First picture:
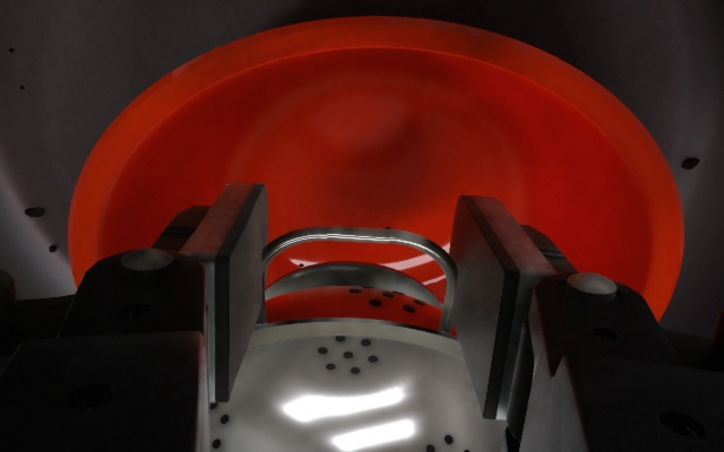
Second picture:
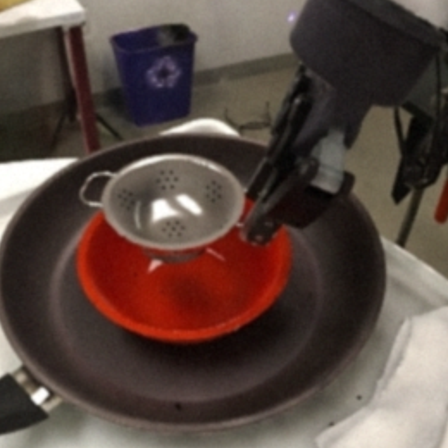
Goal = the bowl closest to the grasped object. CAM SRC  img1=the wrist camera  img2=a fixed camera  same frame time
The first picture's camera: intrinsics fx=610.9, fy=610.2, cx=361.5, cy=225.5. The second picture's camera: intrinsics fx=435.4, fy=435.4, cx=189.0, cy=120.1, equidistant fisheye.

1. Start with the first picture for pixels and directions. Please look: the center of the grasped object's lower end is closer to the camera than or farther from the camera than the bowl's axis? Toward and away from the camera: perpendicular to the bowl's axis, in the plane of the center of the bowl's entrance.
farther
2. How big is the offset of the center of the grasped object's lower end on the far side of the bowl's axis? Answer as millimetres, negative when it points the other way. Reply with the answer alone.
8.6
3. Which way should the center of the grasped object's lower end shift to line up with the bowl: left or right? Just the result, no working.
right
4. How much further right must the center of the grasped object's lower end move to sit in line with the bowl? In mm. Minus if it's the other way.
6.9
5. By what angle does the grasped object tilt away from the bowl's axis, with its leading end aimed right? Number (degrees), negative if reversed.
0
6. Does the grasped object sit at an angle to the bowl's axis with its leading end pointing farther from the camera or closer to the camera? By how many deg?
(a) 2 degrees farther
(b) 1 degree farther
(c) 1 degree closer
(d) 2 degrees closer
a
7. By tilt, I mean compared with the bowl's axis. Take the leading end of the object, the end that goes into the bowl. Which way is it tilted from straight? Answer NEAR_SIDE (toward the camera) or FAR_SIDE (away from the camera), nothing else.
FAR_SIDE
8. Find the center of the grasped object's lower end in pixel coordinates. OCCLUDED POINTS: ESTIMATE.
[348, 335]
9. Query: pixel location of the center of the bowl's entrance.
[373, 304]
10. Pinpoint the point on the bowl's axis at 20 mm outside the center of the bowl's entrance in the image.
[374, 364]
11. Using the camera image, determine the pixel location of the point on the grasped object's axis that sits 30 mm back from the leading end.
[345, 430]
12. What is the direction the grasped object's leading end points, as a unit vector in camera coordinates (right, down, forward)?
[0.01, -0.63, 0.78]
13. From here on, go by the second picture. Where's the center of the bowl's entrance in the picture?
[183, 246]
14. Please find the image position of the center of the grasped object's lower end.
[173, 235]
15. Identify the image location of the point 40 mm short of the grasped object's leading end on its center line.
[172, 196]
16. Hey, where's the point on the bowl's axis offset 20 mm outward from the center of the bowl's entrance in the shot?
[182, 227]
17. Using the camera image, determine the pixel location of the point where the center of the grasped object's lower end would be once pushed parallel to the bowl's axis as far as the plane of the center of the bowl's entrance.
[174, 238]
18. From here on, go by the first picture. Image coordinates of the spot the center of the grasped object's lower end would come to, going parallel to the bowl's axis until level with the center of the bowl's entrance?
[349, 324]
